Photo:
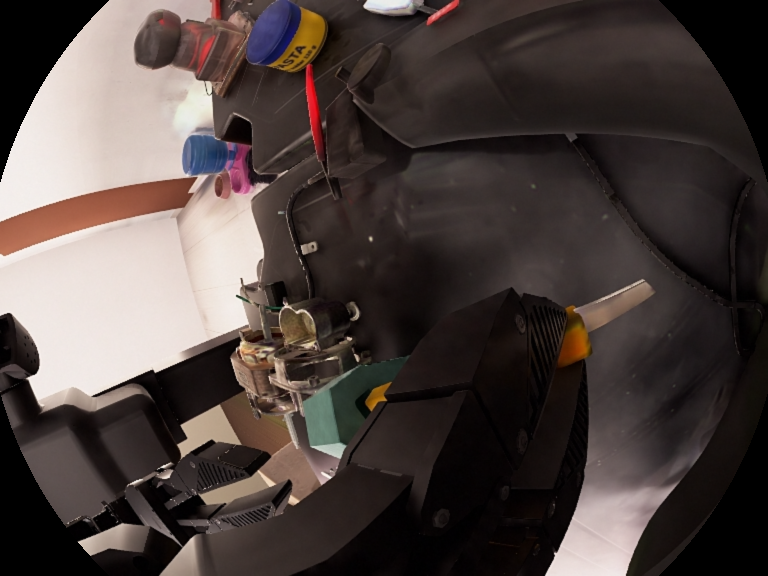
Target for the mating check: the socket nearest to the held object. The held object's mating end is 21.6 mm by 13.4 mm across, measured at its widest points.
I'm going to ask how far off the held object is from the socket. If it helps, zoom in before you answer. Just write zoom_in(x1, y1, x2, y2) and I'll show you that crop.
zoom_in(330, 340, 430, 440)
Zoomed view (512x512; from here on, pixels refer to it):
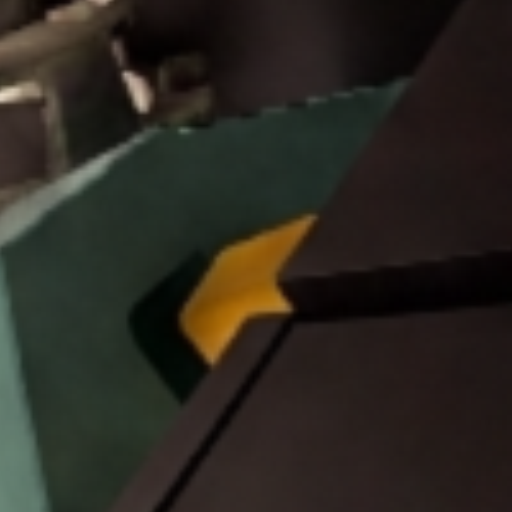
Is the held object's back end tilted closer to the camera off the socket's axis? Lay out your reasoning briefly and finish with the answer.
If it were straight, the held object would be seen about 39° from end-on
It's seen about 52° from end-on
Its back end leans 52 - 39 = 13° farther from the camera, so its leading end points closer to the camera
Answer: no
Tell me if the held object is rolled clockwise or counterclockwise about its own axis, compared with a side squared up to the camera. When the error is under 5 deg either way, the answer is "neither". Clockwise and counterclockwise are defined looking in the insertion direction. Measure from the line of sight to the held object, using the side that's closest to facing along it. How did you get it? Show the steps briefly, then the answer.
Across its leading end, its midline runs from (191, 287) to (292, 416)
Square to the camera, that would run from (218, 267) to (267, 440)
So it's rolled about 33° counterclockwise
Answer: counterclockwise
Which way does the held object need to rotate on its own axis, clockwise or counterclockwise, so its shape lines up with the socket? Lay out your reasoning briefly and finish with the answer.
Across its leading end, its midline runs from (191, 287) to (292, 416)
Matched to the socket, that would run from (197, 279) to (287, 425)
So it's rolled about 8° counterclockwise
Answer: clockwise
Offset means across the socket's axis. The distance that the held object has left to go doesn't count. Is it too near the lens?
No
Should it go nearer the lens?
Yes
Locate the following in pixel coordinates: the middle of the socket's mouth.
(219, 364)
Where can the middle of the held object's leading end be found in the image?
(242, 354)
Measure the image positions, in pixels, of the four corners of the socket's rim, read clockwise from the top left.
(116, 319), (198, 247), (314, 402), (241, 482)
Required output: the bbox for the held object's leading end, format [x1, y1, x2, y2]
[167, 252, 310, 455]
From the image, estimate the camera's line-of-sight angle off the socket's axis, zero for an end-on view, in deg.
38 deg
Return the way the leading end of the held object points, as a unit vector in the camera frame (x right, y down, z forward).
[-0.77, 0.45, 0.45]
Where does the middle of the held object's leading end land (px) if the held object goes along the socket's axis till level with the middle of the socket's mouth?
(229, 358)
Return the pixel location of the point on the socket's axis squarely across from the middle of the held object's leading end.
(232, 359)
